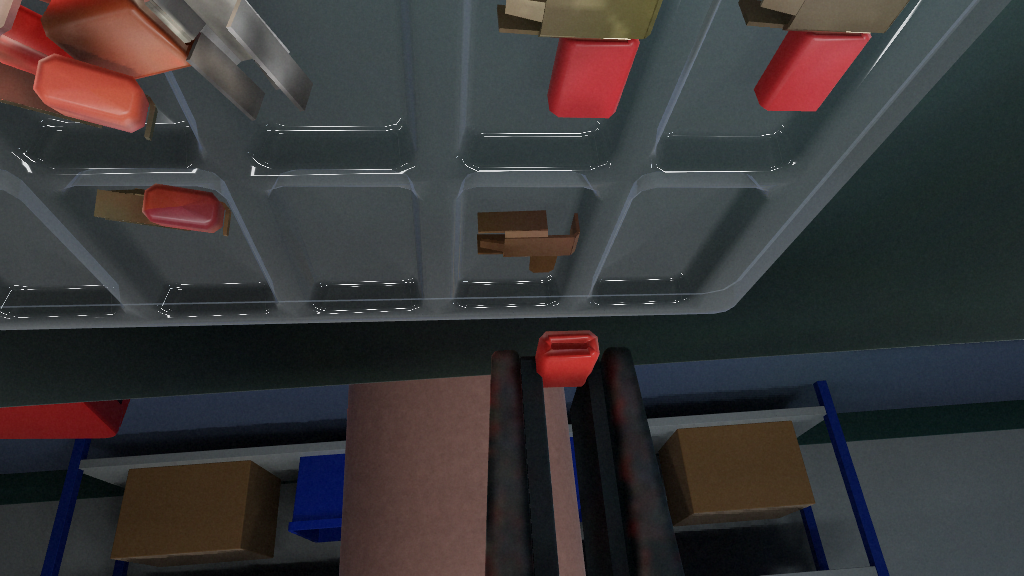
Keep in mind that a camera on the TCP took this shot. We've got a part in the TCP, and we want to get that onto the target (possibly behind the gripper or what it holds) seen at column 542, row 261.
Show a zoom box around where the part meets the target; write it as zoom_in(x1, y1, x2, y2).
zoom_in(440, 120, 710, 390)
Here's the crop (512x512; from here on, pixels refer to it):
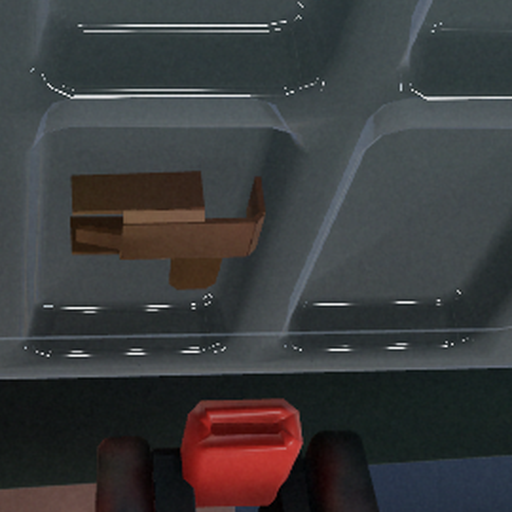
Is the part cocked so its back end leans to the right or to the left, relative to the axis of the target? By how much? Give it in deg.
Left, 1 deg
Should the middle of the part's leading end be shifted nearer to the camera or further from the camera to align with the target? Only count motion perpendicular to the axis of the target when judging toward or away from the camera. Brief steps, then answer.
Leading end at [233, 428], target at [195, 267]
Gap along the axis ≈ 18.2 mm
Pushed straight on, it lands at [208, 227]
Its miss has a component of 38.4 px nearer to the camera
Scale that way ≈ 6.06 px/mm
Offset = 38.4 / 6.06 = 6.3 mm
Final answer: Further
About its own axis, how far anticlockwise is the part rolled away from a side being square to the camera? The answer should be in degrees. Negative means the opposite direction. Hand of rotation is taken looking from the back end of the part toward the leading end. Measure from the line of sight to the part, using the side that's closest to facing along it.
-9
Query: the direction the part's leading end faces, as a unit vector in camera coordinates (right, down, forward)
[-0.05, -0.88, 0.47]
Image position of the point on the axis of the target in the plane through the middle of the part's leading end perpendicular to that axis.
[217, 461]
